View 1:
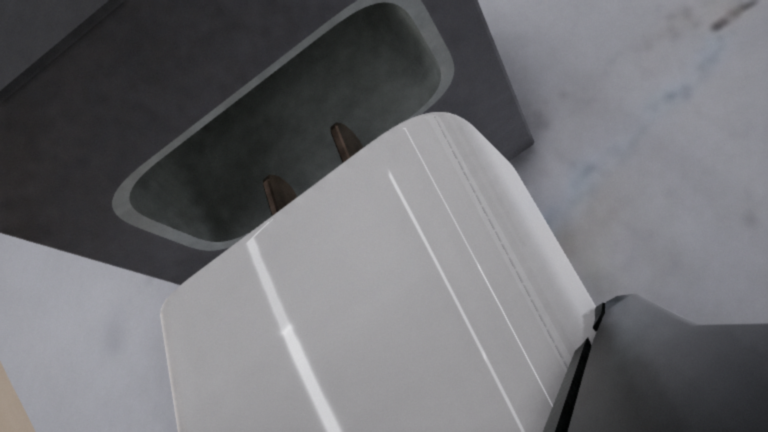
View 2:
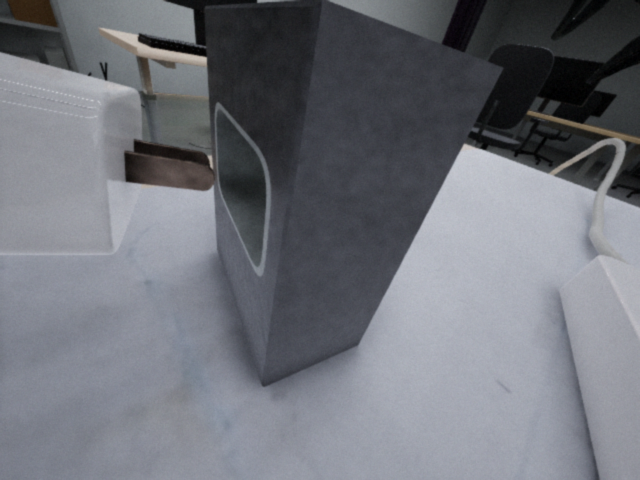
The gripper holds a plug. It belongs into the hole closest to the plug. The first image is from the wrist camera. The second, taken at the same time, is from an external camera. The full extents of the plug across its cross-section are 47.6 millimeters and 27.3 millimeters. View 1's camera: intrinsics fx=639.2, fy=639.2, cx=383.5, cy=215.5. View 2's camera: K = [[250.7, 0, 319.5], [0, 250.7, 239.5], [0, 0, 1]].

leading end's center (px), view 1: (308, 153)
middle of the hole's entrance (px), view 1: (295, 138)
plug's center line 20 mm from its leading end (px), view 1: (348, 265)
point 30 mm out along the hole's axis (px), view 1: (384, 298)
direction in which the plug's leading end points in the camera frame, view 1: [-0.32, -0.78, 0.54]
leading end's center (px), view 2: (212, 171)
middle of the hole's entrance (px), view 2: (235, 181)
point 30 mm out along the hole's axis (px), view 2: (97, 185)
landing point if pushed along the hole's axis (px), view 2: (236, 171)
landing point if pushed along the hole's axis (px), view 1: (291, 123)

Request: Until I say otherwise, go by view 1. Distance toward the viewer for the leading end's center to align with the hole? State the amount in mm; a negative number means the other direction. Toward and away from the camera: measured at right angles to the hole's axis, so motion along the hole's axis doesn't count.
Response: -3.9

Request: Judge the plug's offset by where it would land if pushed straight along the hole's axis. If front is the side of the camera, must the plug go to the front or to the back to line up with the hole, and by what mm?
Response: To the back, 3.9 mm.

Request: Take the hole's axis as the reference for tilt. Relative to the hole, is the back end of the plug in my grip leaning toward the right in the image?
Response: No

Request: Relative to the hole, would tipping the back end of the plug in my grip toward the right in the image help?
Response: Yes

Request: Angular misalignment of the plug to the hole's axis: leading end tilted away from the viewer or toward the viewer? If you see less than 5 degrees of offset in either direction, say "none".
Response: away

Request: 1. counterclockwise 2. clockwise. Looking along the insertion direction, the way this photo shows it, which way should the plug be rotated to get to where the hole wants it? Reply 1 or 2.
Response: 2

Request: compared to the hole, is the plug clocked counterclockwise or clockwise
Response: counterclockwise
